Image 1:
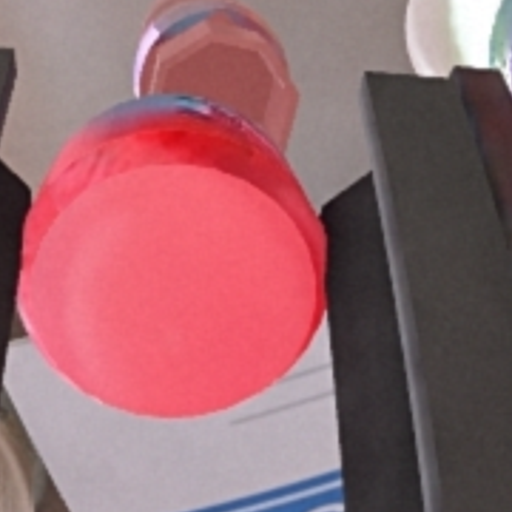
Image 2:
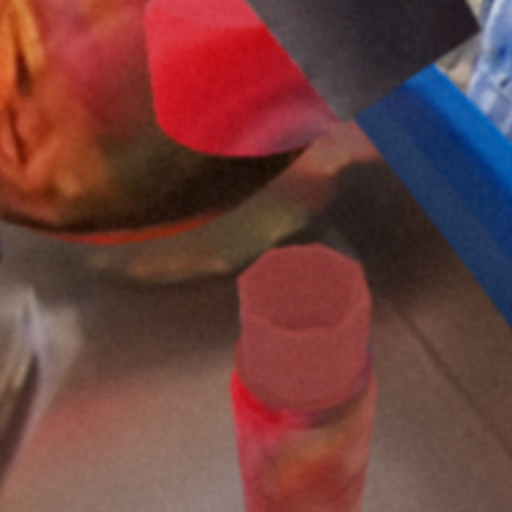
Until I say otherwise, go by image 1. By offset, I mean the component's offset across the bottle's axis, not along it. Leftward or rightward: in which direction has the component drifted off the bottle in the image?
Leftward
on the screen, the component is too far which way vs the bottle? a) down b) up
a
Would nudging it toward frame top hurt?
No
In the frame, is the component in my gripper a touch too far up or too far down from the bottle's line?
down
